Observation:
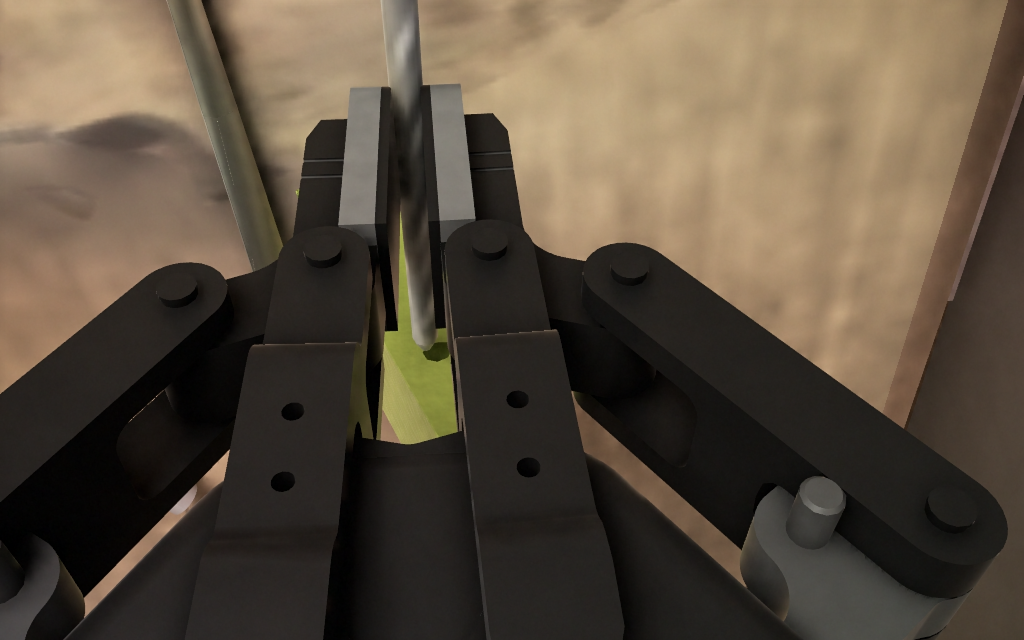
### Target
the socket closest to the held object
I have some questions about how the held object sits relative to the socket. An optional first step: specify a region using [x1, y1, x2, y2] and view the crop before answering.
[350, 230, 510, 390]
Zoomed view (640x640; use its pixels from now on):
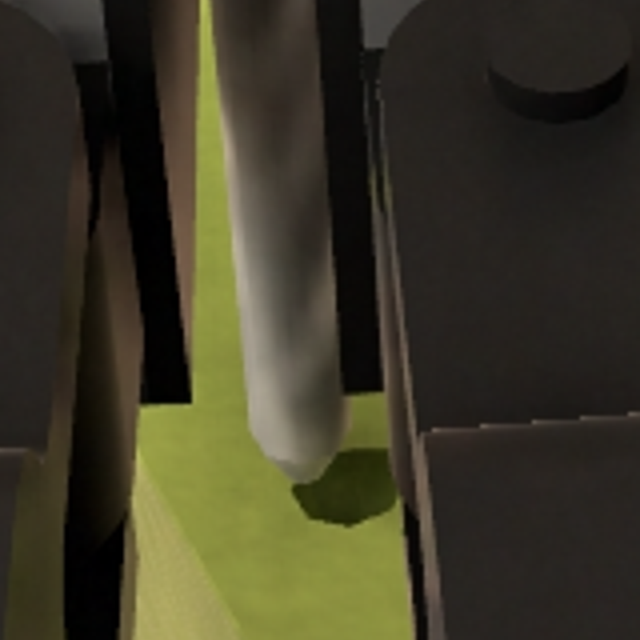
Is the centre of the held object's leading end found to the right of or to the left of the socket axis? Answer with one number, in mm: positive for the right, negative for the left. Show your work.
Leading end at (304, 470), socket at (349, 483)
Gap along the axis ≈ 1.3 mm
Pushed straight in, it lands at (308, 487)
Its miss has a component of 41.1 px to the left
Scale that way ≈ 19.22 px/mm
Offset = 41.1 / 19.22 = 2.1 mm
Answer: -2.1
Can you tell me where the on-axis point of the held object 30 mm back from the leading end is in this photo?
(269, 21)
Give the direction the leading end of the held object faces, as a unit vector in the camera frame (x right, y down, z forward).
[-0.01, 0.72, 0.70]
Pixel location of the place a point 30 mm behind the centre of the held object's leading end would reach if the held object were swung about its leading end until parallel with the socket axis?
(213, 25)
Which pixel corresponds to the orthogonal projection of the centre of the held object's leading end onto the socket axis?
(346, 466)
